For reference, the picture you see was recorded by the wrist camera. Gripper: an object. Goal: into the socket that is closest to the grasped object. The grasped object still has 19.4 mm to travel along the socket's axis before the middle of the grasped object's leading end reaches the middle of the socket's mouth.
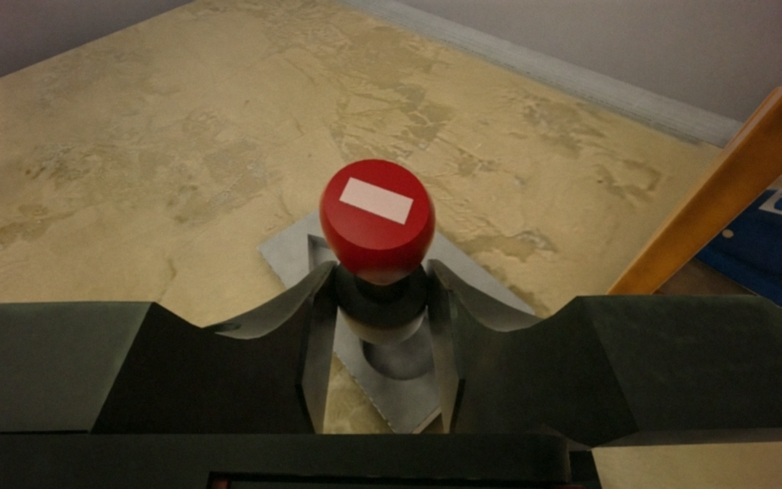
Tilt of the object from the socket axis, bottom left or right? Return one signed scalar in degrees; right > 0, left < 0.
-3
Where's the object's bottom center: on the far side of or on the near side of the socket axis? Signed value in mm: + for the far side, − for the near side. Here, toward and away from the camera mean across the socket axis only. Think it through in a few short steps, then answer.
Bottom at x=381, y=302, socket at x=399, y=336
Gap along the axis ≈ 19.4 mm
Pushed straight in, it lands at x=386, y=319
Its miss has a component of 19.3 px to the far side
Scale that way ≈ 1.99 px/mm
Offset = 19.3 / 1.99 = 9.7 mm
Final answer: 9.7
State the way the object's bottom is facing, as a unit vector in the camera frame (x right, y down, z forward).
[0.02, 0.51, 0.86]
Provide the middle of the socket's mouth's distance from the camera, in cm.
17.3 cm
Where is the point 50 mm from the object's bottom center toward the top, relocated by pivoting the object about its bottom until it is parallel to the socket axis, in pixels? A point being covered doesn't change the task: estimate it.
x=364, y=234
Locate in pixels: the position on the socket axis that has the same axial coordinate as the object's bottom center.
x=396, y=319
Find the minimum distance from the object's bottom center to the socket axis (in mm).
10.7 mm
